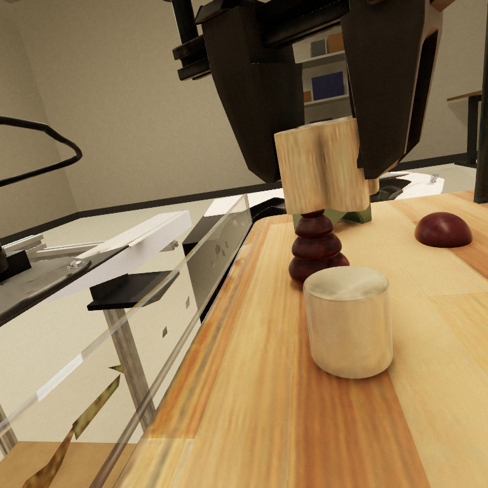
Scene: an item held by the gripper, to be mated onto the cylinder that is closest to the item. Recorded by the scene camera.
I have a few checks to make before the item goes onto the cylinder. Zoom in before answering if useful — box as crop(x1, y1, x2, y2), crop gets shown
crop(190, 60, 450, 320)
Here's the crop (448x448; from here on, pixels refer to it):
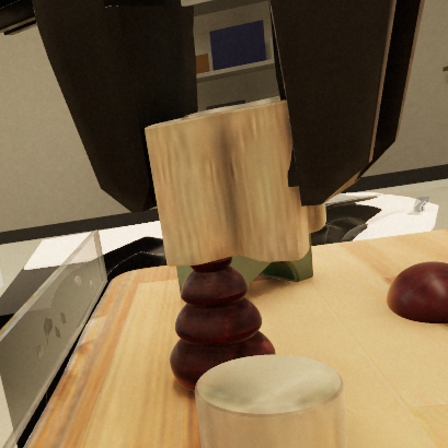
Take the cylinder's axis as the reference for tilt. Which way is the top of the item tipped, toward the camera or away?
toward
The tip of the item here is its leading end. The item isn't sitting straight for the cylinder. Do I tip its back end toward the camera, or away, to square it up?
Away
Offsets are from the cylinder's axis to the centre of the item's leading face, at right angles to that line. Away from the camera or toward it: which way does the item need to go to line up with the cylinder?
away
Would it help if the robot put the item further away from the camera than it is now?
Yes
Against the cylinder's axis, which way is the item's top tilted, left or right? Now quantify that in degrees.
1.2° left
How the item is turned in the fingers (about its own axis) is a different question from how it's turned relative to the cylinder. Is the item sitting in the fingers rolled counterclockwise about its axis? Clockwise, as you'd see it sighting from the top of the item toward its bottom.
Yes
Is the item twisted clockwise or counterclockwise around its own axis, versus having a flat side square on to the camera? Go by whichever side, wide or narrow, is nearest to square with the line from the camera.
Clockwise
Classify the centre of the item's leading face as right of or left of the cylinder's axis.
Left
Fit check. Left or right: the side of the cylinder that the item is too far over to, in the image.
Left
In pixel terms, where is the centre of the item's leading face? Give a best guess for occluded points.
(248, 243)
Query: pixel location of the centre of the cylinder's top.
(266, 380)
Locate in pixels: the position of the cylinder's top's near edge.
(269, 414)
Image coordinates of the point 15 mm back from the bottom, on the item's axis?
(239, 162)
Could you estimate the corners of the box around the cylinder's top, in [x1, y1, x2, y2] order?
[194, 353, 343, 414]
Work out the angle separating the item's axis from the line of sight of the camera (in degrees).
75.3
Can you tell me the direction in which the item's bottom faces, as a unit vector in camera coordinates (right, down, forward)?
[0.20, 0.92, 0.33]
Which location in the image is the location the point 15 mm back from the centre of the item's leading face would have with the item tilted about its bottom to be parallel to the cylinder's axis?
(241, 161)
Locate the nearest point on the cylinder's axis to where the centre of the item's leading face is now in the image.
(253, 241)
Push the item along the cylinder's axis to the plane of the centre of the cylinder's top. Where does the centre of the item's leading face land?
(261, 383)
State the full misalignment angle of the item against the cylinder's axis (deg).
3.4
